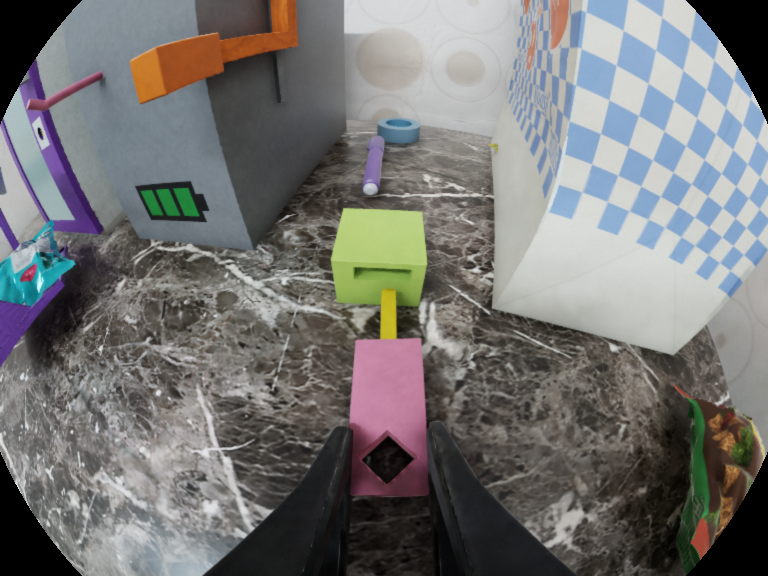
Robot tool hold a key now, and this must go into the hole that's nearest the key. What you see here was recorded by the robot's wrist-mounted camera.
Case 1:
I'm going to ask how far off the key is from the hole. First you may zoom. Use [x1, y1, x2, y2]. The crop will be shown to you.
[170, 210, 490, 530]
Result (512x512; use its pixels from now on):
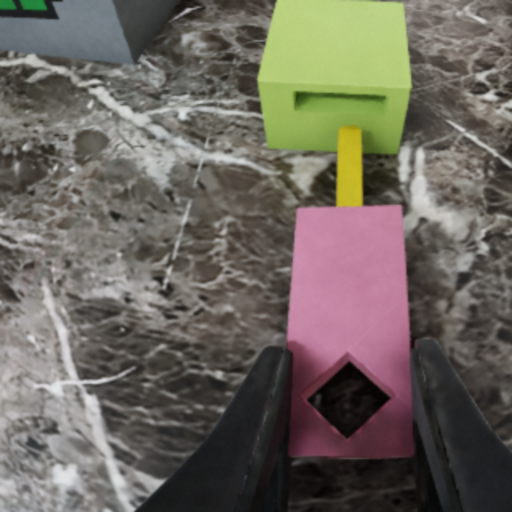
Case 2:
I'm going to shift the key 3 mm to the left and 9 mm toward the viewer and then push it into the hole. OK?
No. Tilt the key's tail end 3° away from the viewer, pivoting on its leading end. Turn it 5° clockwise, as seen from its tail end. Then make that move, and slide it straight in.
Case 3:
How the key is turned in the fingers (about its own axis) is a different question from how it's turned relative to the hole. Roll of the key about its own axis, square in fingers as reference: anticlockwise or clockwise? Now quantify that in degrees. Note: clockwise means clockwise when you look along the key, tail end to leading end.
Anticlockwise, 2°
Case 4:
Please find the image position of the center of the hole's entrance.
[340, 103]
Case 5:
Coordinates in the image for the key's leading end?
[350, 130]
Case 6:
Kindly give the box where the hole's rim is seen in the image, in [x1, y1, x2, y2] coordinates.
[292, 91, 388, 115]
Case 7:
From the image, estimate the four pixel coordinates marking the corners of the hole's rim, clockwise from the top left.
[292, 91], [388, 95], [385, 115], [294, 110]
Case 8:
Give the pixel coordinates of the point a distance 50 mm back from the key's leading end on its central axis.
[349, 277]
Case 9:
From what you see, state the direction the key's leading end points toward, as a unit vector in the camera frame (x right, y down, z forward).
[0.01, -0.73, 0.69]
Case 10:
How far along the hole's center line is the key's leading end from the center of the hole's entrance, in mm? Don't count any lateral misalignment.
3 mm
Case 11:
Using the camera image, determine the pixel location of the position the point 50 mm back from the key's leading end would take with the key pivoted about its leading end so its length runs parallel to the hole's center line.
[344, 281]
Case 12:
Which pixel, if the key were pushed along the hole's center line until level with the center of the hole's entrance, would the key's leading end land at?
[350, 121]
